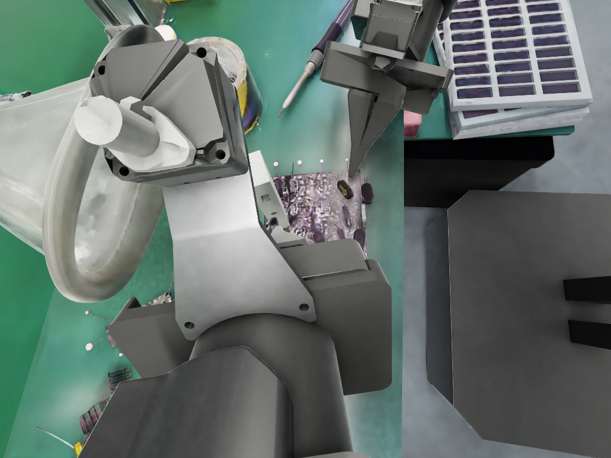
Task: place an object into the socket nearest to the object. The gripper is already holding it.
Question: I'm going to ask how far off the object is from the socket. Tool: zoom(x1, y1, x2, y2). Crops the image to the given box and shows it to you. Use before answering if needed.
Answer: zoom(220, 150, 320, 250)
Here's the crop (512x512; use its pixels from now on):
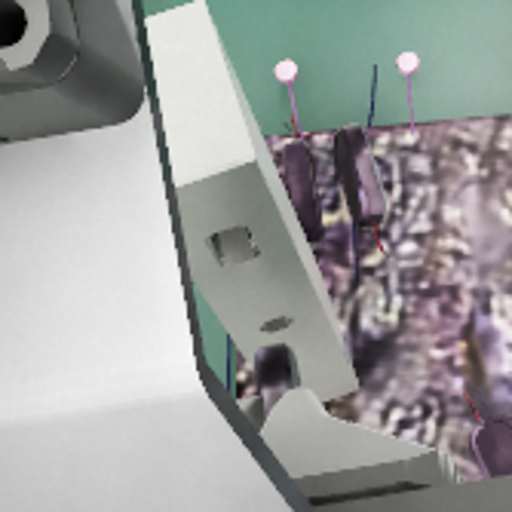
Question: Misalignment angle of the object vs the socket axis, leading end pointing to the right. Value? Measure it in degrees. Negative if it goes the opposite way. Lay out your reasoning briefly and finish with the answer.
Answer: Leading end at [274, 346]
10 mm back along its center line: [283, 412]
If it were straight, that would be at [294, 409]
The difference has a component of 12.2 px to the left
At about 7.04 px/mm, that's 12.2 / 7.04 = 1.7 mm
Its tail end leans asin(1.7 / 10) = 10° that way, so its leading end points to the right
So: 10
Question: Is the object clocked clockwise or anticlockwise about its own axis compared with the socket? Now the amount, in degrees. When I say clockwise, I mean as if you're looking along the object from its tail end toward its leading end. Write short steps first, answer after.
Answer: Across its leading end, its midline runs from [257, 349] to [291, 344]
Matched to the socket, that would run from [257, 349] to [291, 344]
So it's rolled about 0°
So: 0 degrees
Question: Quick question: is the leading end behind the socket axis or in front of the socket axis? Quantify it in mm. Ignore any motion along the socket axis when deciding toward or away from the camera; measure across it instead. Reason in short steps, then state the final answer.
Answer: Leading end at [274, 346], socket at [232, 247]
Gap along the axis ≈ 13.2 mm
Pushed straight in, it lands at [248, 266]
Its miss has a component of 23.5 px away from the viewer
Scale that way ≈ 2.88 px/mm
Offset = 23.5 / 2.88 = 8.2 mm
So: 8.2 mm behind
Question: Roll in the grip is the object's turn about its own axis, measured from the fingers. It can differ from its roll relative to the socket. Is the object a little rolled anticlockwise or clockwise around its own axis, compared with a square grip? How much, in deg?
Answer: 0 degrees
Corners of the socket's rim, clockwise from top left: [202, 238], [245, 223], [262, 255], [221, 269]
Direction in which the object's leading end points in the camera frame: [-0.15, -0.95, 0.27]
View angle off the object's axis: 71 degrees
